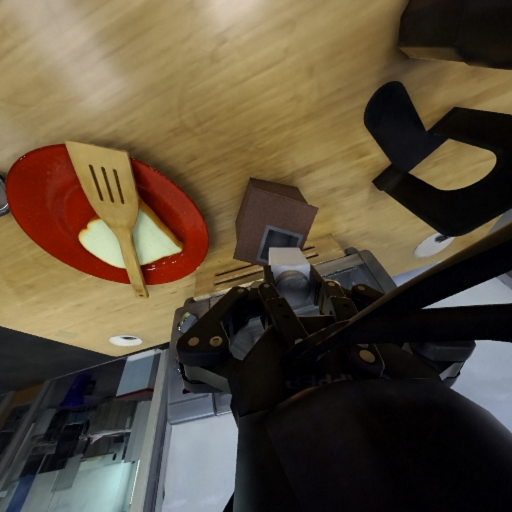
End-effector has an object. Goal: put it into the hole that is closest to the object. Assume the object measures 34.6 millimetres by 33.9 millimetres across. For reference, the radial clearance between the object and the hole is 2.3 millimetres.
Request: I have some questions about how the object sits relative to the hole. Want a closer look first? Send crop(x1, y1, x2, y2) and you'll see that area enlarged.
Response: crop(230, 210, 330, 310)
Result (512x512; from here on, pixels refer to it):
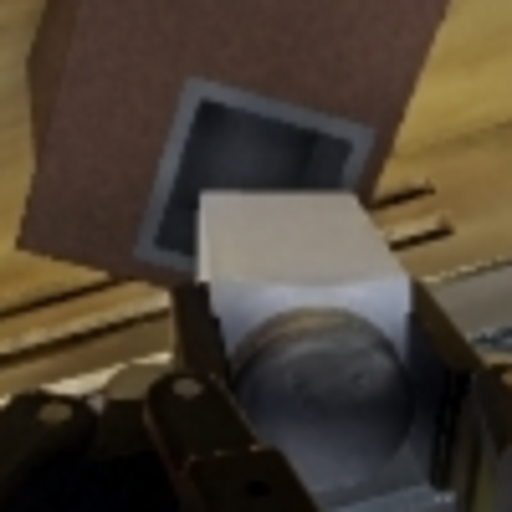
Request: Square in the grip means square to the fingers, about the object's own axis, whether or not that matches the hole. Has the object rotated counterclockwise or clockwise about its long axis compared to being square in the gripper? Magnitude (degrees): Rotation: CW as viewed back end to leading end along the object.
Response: 0°
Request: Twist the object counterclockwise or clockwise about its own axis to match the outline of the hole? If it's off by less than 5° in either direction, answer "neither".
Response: Clockwise
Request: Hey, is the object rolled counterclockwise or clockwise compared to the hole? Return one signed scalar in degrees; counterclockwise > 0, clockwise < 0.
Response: 16
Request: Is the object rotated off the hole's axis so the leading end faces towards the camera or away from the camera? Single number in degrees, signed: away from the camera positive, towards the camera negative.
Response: 1
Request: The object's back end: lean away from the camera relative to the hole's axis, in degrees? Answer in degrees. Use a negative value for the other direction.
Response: -1
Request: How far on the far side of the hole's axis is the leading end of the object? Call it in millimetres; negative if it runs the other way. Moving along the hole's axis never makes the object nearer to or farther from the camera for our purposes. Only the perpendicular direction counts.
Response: 10.2
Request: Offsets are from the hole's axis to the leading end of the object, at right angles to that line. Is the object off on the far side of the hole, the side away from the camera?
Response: Yes
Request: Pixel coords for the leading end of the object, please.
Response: (272, 263)
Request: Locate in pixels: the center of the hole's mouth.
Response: (251, 195)
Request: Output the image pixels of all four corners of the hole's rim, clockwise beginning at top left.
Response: (199, 97), (354, 141), (299, 285), (153, 246)
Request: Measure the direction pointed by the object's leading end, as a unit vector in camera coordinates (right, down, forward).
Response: [0.02, -0.34, 0.94]
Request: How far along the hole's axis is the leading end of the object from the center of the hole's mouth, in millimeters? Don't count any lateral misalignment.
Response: Unclear from this far: about 9 to 33 mm. A closer look would help.
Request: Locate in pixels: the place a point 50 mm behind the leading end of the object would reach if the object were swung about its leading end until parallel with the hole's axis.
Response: (306, 373)
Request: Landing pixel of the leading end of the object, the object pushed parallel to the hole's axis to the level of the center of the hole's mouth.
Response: (262, 232)
